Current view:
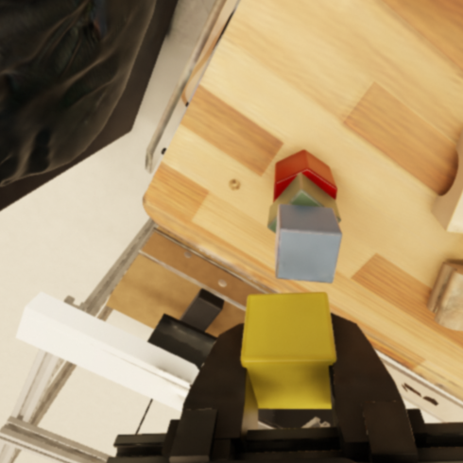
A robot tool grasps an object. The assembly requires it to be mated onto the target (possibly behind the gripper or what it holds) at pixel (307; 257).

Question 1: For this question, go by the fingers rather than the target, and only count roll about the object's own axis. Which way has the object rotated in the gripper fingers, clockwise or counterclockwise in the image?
Clockwise

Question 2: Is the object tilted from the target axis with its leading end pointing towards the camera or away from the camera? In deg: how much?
Towards, 7°

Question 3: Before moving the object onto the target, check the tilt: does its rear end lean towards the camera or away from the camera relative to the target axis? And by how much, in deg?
Away, 7°

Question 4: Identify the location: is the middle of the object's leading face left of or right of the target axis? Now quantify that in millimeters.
Left, 8.1 mm

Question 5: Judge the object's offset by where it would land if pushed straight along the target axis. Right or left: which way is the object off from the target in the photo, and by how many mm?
Left, 8.1 mm

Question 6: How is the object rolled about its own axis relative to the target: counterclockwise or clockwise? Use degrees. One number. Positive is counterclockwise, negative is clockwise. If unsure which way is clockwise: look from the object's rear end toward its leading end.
9

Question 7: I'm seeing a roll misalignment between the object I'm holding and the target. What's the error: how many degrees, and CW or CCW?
9° CCW

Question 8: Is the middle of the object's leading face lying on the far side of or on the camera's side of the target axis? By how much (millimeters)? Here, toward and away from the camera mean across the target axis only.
Far side, 0.8 mm
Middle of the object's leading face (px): [289, 318]
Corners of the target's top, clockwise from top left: [279, 228], [343, 233], [333, 284], [274, 279]
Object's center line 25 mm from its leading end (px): [289, 375]
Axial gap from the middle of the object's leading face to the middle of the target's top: 42.1 mm
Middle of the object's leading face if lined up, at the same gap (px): [310, 316]
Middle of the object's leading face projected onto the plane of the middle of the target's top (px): [290, 259]
